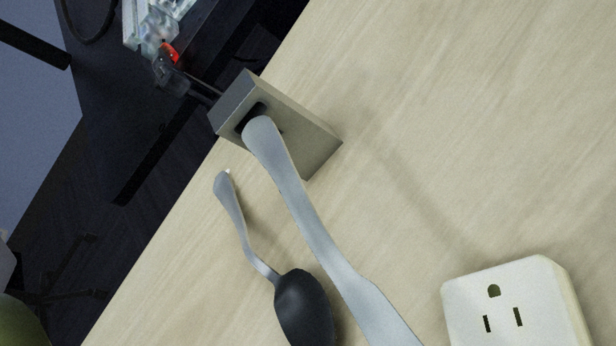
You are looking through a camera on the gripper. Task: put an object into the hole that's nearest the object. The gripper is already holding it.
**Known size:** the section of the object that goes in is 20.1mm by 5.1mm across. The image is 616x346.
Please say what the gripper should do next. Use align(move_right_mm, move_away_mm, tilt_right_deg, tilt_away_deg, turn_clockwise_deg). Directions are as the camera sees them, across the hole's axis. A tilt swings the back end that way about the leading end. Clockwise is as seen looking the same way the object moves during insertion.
align(0.0, 0.6, -1, -3, -14)
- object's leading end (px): (252, 121)
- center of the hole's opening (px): (250, 118)
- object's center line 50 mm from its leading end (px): (284, 176)
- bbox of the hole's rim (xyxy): [232, 100, 269, 136]
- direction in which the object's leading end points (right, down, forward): [-0.41, -0.63, 0.66]
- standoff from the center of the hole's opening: 3.2 mm
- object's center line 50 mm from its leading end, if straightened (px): (281, 174)
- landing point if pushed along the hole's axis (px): (250, 118)
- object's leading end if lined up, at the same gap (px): (252, 121)
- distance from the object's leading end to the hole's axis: 0.6 mm
